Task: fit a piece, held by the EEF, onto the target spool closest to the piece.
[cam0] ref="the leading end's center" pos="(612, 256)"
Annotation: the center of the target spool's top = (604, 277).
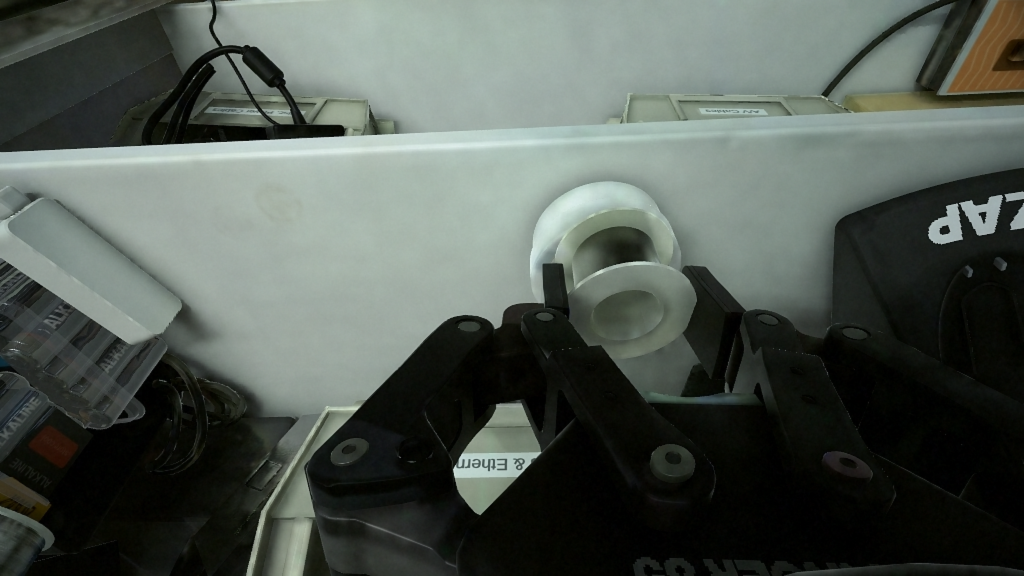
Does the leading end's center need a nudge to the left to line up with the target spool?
Yes

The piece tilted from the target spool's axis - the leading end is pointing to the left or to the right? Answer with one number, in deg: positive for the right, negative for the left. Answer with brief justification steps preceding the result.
Leading end at (612, 256)
30 mm back along its center line: (625, 312)
If it were straight, that would be at (626, 312)
The difference has a component of 0.9 px to the left
At about 3.11 px/mm, that's 0.9 / 3.11 = 0.3 mm
Its tail end leans asin(0.3 / 30) = 1° that way, so its leading end points to the right
So: 1

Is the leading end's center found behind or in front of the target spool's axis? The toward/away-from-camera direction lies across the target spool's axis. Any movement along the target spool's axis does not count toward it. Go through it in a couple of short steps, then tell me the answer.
Leading end at (612, 256), target spool at (604, 277)
Gap along the axis ≈ 2.1 mm
Pushed straight on, it lands at (611, 253)
Its miss has a component of 22.7 px toward the viewer
Scale that way ≈ 1.96 px/mm
Offset = 22.7 / 1.96 = 11.6 mm
So: In front
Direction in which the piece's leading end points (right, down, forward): [0.02, -0.67, 0.74]
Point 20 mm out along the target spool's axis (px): (612, 313)
